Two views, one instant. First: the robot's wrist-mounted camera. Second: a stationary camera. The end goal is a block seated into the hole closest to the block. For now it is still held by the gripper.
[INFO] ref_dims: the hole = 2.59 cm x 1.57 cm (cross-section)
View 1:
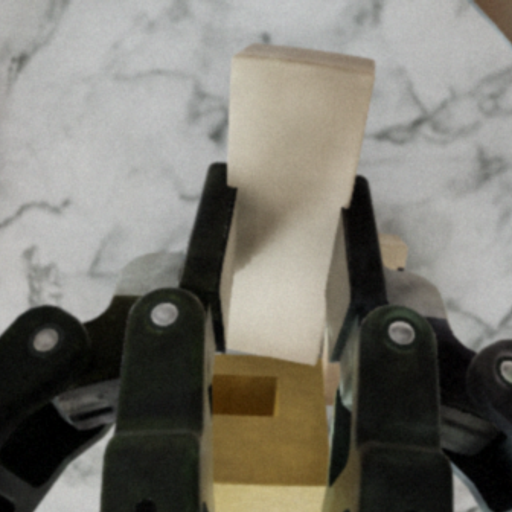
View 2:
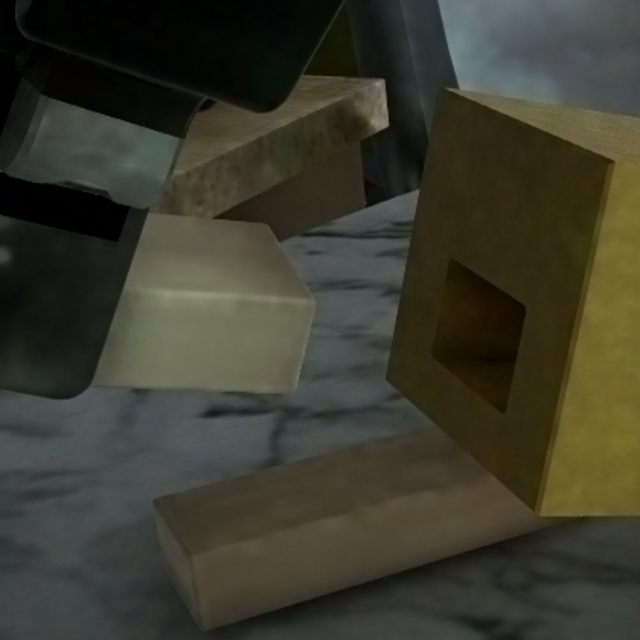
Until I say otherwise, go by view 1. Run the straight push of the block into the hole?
No. Twist the block 11 degrees counterclockwise, as seen from its back end. Move the block 10.4 mm left and 1.1 mm to the near side. Then push it straight in.

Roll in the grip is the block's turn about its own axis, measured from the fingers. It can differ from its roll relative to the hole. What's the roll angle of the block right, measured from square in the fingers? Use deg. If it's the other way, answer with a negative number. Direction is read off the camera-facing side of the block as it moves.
-10
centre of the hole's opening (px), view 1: (237, 394)
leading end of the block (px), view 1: (275, 338)
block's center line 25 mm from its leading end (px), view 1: (283, 267)
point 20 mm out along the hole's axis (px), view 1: (237, 353)
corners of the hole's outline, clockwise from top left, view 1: (199, 373), (278, 376), (278, 416), (194, 413)
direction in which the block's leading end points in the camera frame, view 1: [-0.10, 0.64, 0.76]
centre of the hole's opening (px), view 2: (476, 333)
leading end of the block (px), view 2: (282, 306)
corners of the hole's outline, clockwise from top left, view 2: (449, 256), (527, 306), (504, 415), (431, 356)
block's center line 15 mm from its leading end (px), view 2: (176, 299)
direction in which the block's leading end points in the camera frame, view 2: [0.86, 0.04, 0.51]
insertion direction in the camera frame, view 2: [0.85, 0.05, 0.52]
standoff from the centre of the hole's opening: 25.5 mm
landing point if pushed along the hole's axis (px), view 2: (445, 317)
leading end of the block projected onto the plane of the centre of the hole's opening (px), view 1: (270, 393)
